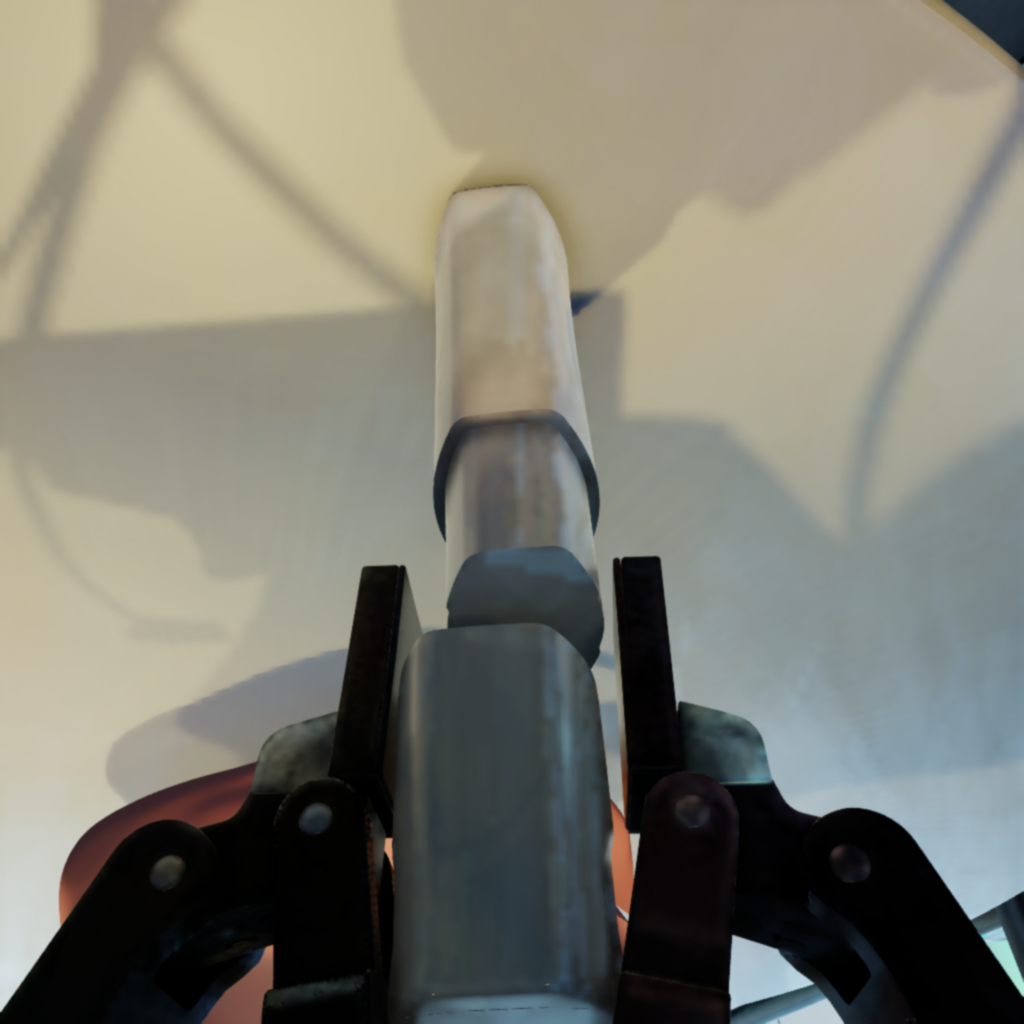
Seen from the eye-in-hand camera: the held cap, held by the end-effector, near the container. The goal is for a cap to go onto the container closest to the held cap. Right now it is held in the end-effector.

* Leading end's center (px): [499, 697]
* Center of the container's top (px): [525, 631]
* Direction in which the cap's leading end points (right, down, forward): [-0.03, -0.81, 0.59]
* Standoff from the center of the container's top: 11 mm
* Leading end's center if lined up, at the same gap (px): [528, 691]
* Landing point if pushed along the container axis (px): [497, 637]
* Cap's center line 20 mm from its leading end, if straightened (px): [504, 827]
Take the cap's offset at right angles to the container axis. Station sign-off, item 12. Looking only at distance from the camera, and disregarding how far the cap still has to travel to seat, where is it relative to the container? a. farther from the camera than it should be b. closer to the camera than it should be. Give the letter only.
a
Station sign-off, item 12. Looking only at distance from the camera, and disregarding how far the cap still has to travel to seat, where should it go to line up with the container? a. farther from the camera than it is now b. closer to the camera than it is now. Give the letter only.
b
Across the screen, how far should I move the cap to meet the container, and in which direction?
4 mm to the right
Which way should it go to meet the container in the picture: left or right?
Right
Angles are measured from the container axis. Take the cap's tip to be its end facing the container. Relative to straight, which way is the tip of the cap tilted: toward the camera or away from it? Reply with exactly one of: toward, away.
toward
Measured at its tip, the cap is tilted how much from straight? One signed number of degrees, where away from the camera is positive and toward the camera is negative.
-5.8°
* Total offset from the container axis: 5 mm
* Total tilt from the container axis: 5.8 degrees
